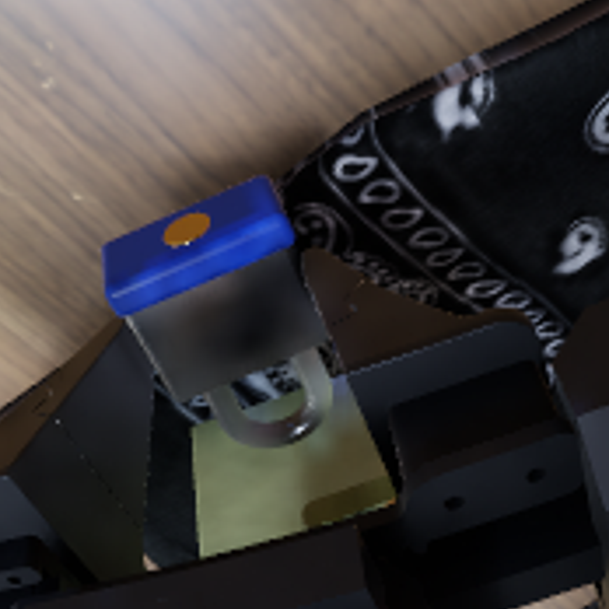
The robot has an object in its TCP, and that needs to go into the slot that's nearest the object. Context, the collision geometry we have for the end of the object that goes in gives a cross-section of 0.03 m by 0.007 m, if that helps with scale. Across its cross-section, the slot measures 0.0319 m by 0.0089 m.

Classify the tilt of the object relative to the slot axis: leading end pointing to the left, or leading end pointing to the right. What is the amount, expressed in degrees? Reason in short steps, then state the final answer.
Leading end at x=293, y=439
50 mm back along its center line: x=222, y=299
If it were straight, that would be at x=219, y=301
The difference has a component of 3.5 px to the right
At about 4.4 px/mm, that's 3.5 / 4.4 = 0.8 mm
Its rear end leans asin(0.8 / 50) = 1° that way, so its leading end points to the left
Answer: left, 1°
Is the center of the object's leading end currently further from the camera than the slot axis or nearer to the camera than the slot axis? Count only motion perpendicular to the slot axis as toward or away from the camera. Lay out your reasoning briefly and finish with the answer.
Leading end at x=293, y=439, slot at x=358, y=498
Gap along the axis ≈ 18.5 mm
Pushed straight in, it lands at x=316, y=480
Its miss has a component of 34.6 px further from the camera
Scale that way ≈ 2.76 px/mm
Offset = 34.6 / 2.76 = 12.5 mm
Answer: further
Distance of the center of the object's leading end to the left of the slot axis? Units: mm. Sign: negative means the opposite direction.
7.7
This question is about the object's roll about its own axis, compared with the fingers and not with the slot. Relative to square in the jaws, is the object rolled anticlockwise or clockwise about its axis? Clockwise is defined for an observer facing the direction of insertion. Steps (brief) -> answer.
Across its leading end, its midline runs from x=271, y=448 to x=316, y=429
Square in the fingers, that would run from x=270, y=446 to x=317, y=432
So it's rolled about 8° anticlockwise
Answer: anticlockwise
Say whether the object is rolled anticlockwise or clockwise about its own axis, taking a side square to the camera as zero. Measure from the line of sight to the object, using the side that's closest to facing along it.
clockwise
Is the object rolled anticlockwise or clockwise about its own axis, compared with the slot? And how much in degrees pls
anticlockwise, 6°
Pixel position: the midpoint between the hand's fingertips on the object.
x=228, y=290
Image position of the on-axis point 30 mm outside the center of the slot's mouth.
x=322, y=427
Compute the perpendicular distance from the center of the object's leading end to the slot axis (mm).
14.7 mm
